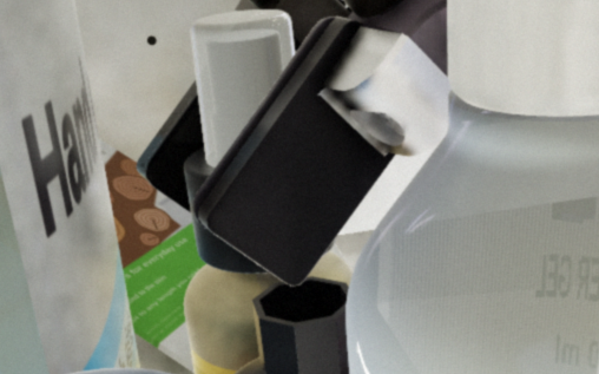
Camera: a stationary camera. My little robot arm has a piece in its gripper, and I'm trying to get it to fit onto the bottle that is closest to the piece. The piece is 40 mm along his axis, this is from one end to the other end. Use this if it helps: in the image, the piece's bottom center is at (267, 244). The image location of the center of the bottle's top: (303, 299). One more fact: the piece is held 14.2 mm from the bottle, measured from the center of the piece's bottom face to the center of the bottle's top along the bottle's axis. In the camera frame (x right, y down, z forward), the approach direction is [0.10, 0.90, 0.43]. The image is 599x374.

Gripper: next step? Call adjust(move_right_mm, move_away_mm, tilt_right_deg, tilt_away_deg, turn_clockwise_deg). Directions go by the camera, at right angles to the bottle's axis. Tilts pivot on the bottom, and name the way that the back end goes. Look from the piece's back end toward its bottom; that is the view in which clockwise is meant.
adjust(5.7, 3.6, 0, 1, 0)
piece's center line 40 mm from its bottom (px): (240, 17)
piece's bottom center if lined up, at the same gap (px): (297, 233)
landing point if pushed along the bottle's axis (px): (275, 311)
